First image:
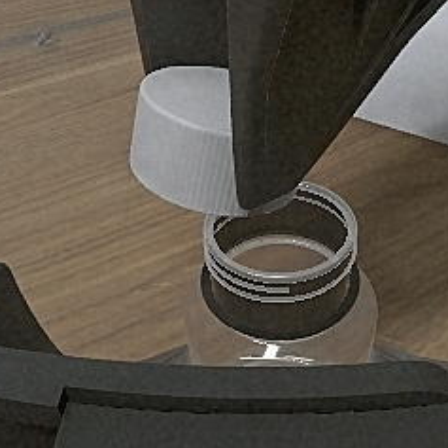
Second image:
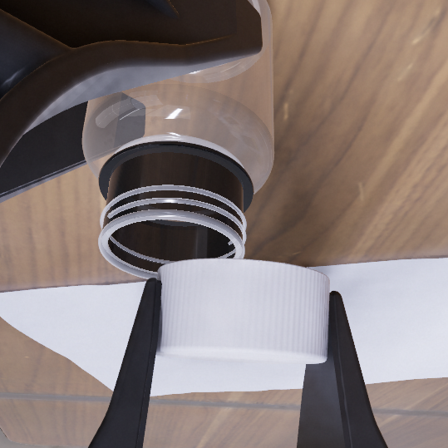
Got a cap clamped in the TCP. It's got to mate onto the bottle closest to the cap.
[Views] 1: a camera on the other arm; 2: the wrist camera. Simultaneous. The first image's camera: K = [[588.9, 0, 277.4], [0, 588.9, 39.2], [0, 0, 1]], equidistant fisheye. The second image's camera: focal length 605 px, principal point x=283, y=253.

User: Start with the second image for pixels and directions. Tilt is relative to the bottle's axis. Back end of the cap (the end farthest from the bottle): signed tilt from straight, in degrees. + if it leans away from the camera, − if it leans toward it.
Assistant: 16°
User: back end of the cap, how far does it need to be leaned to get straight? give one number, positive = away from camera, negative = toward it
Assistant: -16°
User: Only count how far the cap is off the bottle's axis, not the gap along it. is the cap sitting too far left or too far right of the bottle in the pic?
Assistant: too far right
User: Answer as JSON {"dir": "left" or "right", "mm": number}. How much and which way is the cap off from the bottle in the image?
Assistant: {"dir": "right", "mm": 15.4}
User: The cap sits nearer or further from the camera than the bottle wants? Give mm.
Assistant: Nearer, 6.0 mm.
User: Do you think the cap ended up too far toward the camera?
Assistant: Yes
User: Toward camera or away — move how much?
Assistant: 6.0 mm away from the camera.
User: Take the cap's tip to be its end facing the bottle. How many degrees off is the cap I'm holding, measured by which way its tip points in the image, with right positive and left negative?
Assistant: 2°
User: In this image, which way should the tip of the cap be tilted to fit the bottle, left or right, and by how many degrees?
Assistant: Left, 2 degrees
